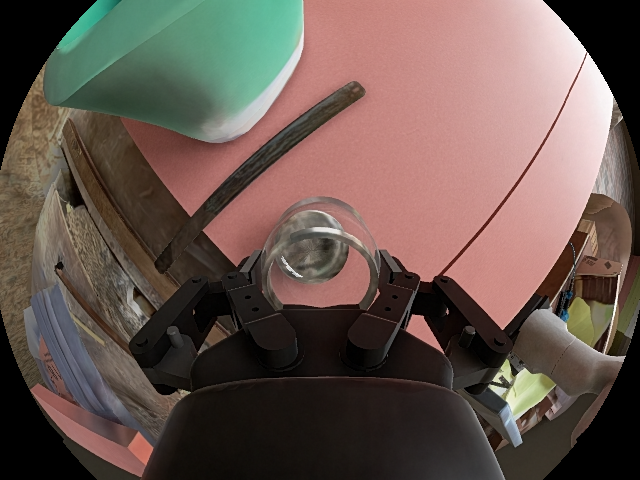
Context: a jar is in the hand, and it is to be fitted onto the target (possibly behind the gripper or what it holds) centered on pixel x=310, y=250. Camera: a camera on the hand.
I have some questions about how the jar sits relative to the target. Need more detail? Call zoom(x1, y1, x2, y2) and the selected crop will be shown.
zoom(260, 160, 390, 290)
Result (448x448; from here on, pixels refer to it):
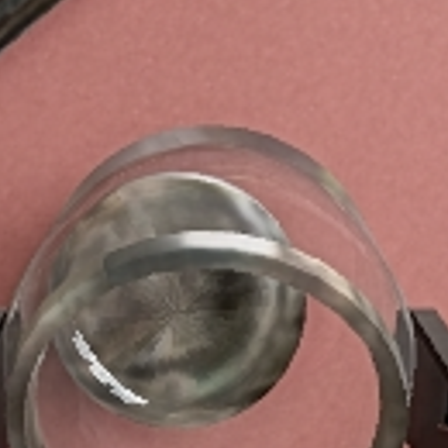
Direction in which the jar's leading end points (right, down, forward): [0.01, -0.38, 0.92]
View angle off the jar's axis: 23 deg
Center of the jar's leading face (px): (210, 284)

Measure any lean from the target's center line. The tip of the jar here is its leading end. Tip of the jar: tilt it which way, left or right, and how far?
2° to the left
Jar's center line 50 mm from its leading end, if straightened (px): (217, 346)

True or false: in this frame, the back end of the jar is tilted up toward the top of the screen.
False

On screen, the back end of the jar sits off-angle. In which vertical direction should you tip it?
Up
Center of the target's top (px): (175, 312)

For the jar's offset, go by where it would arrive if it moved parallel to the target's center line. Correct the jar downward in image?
Yes

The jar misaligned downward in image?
No

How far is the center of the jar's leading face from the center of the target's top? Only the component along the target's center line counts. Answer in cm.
Unclear from nearly end-on: about 0.70 to 2.80 cm. A side view would settle it.
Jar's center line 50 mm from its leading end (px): (207, 397)
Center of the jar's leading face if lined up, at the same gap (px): (173, 333)
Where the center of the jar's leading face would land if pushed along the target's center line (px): (208, 267)
